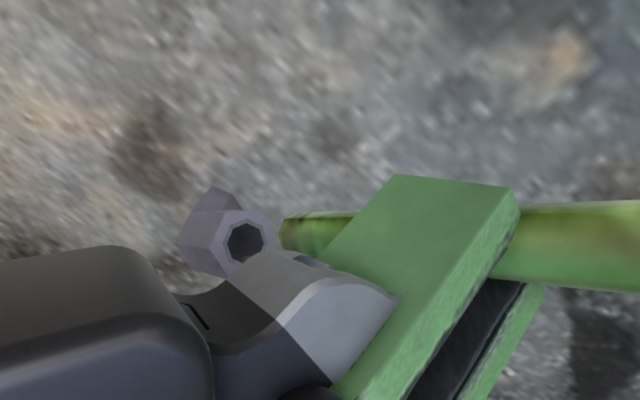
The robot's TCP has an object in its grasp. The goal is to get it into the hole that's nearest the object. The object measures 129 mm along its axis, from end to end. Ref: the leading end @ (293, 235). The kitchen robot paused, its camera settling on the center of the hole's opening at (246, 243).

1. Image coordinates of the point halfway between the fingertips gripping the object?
(466, 232)

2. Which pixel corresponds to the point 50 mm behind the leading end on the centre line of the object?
(463, 241)

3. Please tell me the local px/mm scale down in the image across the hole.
2.7

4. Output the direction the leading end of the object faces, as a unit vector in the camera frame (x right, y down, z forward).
[-0.69, 0.05, 0.72]

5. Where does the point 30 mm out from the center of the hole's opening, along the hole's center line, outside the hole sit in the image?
(292, 248)

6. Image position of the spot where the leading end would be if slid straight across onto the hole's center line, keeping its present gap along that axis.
(302, 249)

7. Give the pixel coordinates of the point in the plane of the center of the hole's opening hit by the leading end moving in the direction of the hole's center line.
(237, 232)

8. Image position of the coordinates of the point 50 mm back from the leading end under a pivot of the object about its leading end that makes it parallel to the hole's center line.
(453, 243)

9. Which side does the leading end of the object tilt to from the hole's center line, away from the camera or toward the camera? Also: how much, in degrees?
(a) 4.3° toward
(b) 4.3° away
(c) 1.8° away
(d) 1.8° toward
a

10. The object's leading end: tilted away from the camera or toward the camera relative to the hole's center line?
Toward

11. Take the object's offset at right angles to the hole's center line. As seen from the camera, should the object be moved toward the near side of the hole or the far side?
far
